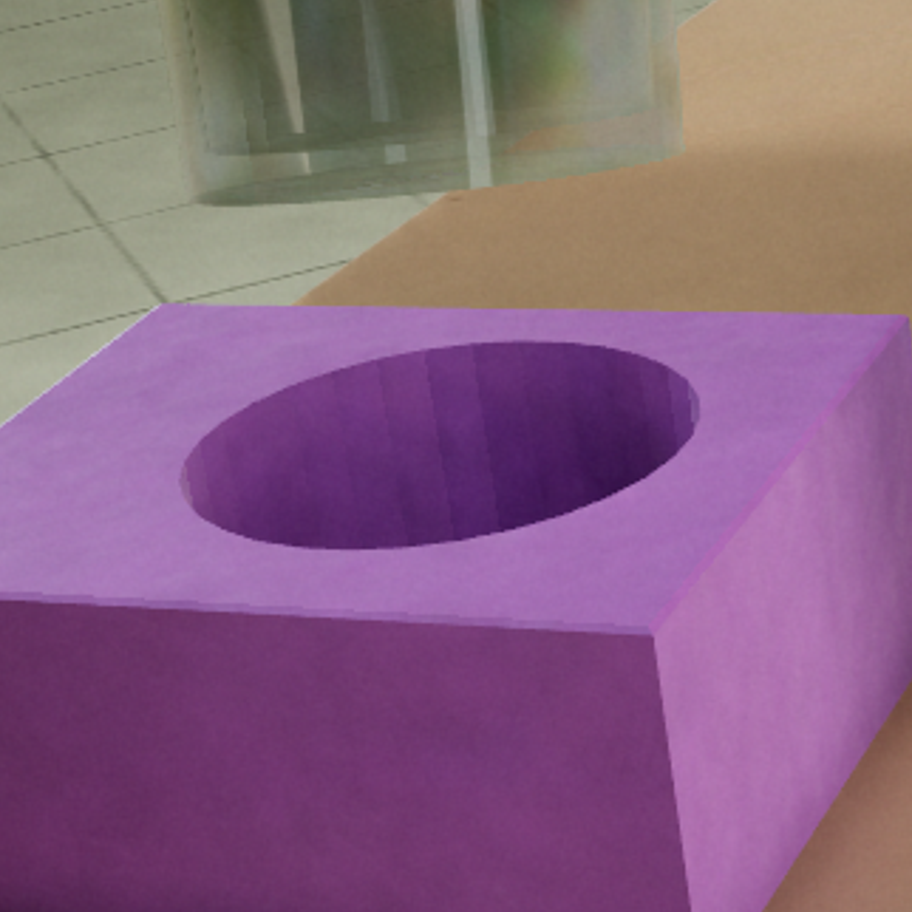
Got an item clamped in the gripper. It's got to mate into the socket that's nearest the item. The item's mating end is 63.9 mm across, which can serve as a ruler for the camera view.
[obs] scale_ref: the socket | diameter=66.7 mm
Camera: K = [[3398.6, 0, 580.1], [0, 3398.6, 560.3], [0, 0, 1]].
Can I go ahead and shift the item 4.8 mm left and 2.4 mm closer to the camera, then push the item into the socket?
No. Tilt the item's upper end 3.0° left and 13.3° closer to the camera, pivoting on its bottom. Then make that move, and push it straight in.
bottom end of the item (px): (436, 174)
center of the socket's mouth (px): (439, 438)
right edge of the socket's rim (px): (699, 397)
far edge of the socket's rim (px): (426, 349)
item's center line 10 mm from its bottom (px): (427, 93)
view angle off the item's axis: 86.2°
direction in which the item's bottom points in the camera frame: [0.10, 0.98, 0.18]
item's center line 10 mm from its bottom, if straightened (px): (424, 96)
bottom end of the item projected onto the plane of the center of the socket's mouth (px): (475, 426)
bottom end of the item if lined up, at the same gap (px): (398, 186)
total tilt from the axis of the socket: 13.7°
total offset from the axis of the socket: 5.3 mm
